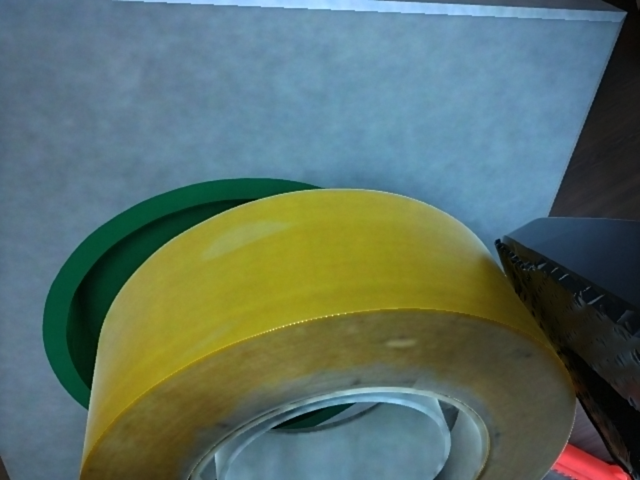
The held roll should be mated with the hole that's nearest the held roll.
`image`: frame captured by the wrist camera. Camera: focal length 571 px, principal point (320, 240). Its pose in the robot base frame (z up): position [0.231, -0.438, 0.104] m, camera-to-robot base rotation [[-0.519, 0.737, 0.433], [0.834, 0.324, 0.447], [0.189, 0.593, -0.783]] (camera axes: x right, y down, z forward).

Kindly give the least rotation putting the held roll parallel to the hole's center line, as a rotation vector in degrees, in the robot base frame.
[1, -1, 0]
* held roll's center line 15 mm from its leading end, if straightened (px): (333, 451)
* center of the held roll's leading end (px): (311, 354)
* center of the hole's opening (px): (243, 336)
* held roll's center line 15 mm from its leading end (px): (333, 453)
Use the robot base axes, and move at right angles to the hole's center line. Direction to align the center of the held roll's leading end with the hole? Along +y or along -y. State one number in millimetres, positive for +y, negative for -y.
-1.2
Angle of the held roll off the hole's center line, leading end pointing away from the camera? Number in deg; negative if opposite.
-2
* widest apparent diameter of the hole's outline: 337 px
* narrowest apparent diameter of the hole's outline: 233 px
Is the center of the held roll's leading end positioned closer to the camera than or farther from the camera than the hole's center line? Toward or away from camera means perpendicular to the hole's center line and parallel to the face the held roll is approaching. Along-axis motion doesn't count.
closer
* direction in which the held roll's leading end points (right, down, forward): [-0.18, -0.62, 0.77]
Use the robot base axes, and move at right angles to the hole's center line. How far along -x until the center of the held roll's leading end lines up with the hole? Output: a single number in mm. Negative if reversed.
-14.8
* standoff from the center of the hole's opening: 16.6 mm
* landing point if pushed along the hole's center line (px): (292, 276)
